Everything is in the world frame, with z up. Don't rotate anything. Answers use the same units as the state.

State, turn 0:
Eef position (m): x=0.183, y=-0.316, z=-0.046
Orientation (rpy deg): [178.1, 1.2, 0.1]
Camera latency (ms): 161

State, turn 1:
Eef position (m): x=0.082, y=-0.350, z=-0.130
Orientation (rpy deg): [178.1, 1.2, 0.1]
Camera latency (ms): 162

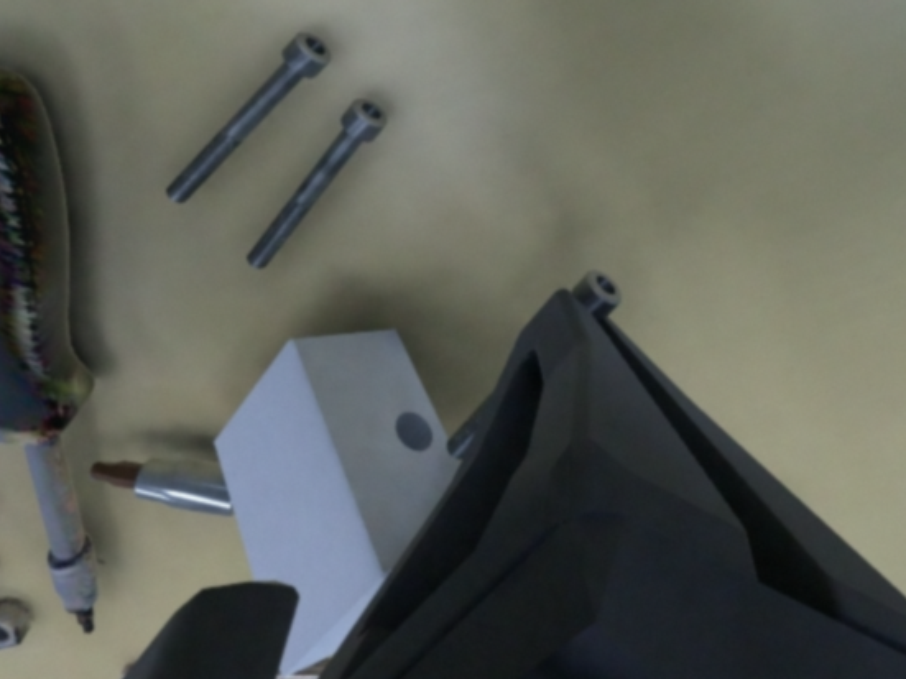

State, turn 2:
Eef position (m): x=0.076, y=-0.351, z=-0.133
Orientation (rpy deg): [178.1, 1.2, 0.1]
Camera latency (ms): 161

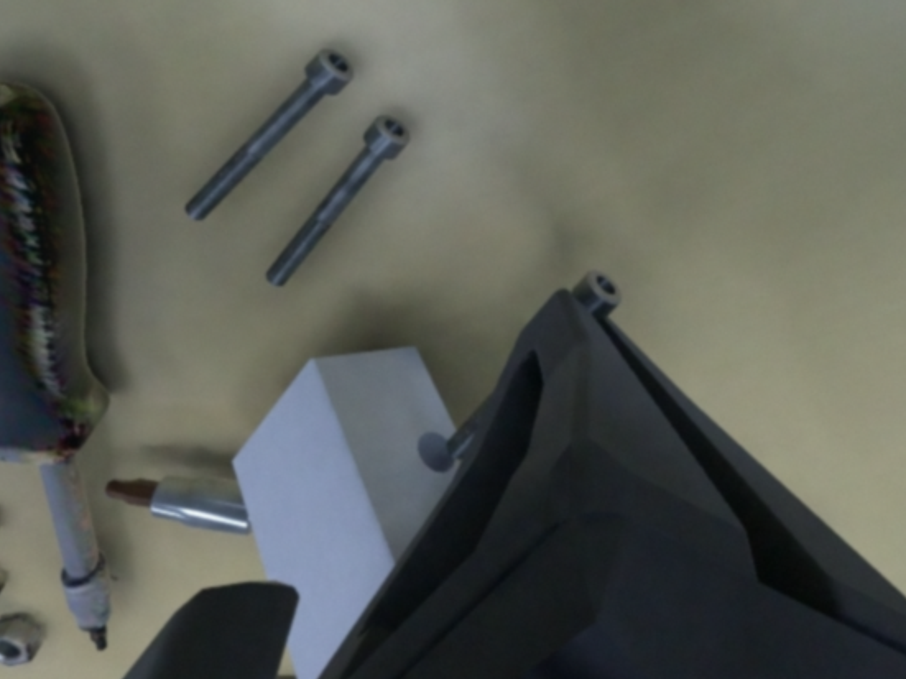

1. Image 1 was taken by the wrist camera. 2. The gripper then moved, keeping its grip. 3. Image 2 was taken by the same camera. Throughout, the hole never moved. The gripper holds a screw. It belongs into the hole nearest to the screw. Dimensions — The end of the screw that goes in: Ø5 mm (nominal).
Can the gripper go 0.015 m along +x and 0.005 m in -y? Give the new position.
x=0.091, y=-0.356, z=-0.133
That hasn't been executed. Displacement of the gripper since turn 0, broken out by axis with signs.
x=-0.107, y=-0.035, z=-0.087
